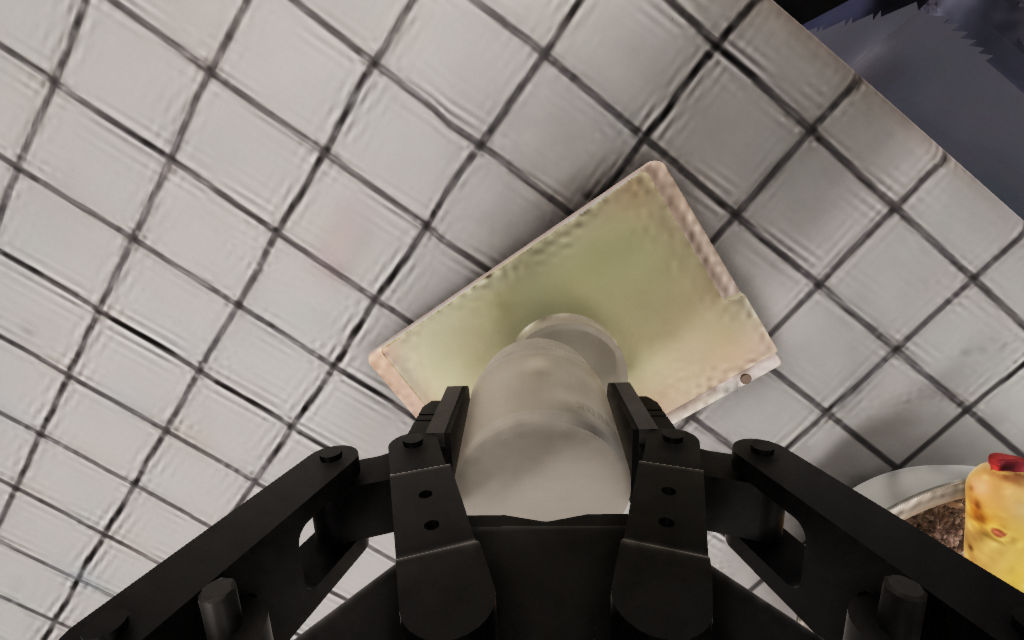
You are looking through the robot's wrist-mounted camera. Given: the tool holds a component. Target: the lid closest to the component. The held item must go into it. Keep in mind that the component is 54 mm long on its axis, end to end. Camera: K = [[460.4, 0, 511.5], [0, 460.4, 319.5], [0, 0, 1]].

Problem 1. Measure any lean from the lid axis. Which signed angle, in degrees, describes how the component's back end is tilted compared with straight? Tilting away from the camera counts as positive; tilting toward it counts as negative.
+4.5°
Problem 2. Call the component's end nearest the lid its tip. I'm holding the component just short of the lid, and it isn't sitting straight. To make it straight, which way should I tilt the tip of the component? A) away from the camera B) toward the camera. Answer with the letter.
A
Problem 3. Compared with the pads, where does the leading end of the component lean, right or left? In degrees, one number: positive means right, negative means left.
-0.2
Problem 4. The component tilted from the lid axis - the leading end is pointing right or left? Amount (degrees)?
right, 0.6°
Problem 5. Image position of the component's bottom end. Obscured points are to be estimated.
[537, 389]
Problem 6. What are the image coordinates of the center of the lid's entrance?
[566, 380]
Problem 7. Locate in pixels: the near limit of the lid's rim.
[560, 328]
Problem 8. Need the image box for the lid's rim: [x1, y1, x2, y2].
[511, 328, 622, 429]
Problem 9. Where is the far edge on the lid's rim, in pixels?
[572, 429]
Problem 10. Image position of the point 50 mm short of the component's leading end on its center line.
[542, 484]
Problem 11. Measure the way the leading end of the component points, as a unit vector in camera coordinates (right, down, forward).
[0.02, -0.38, 0.92]
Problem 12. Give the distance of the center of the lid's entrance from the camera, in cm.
17.9 cm
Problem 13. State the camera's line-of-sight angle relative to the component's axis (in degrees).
31.1°
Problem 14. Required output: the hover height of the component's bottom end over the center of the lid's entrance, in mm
6 mm
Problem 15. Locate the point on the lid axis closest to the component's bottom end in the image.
[567, 387]
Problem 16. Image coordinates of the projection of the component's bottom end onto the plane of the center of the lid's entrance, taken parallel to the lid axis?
[536, 382]
